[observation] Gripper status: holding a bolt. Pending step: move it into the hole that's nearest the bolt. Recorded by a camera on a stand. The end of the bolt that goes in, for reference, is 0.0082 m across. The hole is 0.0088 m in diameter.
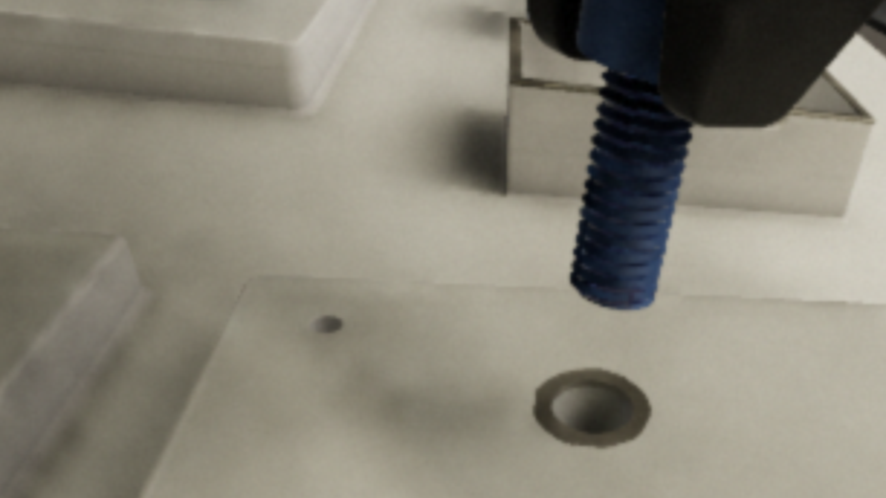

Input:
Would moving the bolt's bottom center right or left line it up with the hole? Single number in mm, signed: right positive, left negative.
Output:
-0.5
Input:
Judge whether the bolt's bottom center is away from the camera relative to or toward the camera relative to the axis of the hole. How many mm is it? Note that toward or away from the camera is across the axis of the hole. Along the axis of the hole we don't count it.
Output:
Toward, 1.6 mm
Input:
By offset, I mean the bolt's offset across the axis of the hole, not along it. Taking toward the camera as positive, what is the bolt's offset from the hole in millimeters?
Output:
1.6 mm
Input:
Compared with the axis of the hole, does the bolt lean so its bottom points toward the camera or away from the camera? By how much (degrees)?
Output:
Toward, 4 degrees
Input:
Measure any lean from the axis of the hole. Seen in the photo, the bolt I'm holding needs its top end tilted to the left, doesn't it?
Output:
Yes
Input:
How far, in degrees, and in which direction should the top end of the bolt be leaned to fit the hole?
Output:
4° to the left
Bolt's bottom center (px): (612, 289)
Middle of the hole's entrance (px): (592, 405)
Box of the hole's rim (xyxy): [551, 380, 633, 433]
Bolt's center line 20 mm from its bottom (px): (655, 69)
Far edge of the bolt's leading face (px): (614, 270)
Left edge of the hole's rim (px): (551, 401)
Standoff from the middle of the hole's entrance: 15.8 mm
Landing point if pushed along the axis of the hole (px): (596, 415)
